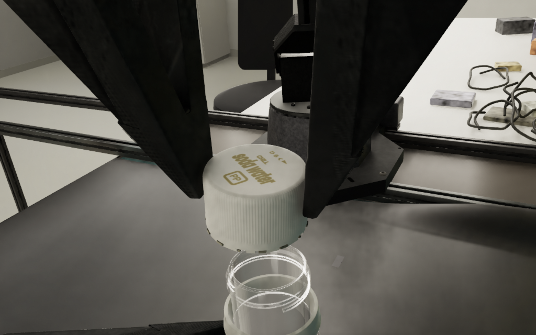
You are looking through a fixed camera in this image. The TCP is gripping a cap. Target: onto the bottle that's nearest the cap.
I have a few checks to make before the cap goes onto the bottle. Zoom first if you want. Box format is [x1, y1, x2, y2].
[140, 145, 330, 335]
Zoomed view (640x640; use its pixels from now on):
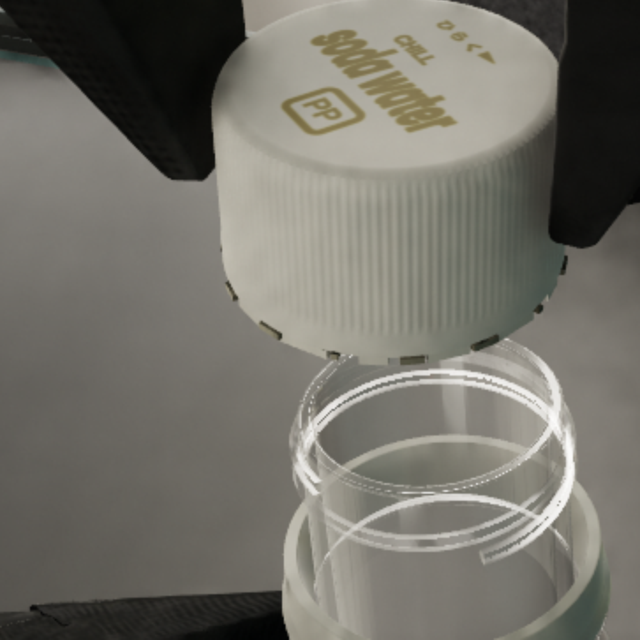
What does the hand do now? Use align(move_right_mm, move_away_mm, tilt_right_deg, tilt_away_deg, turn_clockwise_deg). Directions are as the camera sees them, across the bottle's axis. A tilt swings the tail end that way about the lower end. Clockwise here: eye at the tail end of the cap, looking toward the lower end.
align(1.9, -3.3, -3, 6, 0)
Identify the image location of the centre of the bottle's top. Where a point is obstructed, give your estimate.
[429, 404]
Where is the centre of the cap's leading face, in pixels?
[394, 251]
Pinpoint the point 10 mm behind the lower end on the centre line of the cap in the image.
[392, 158]
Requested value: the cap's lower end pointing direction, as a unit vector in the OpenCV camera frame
[0.00, 0.85, 0.53]
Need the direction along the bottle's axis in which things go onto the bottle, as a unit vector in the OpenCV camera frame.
[0.07, 0.89, 0.44]
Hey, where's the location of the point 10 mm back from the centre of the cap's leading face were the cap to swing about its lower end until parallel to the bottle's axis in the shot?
[384, 152]
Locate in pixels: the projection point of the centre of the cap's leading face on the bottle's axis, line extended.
[417, 268]
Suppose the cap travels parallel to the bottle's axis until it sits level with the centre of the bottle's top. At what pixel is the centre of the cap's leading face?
[407, 384]
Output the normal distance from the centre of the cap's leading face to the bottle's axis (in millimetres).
3.8
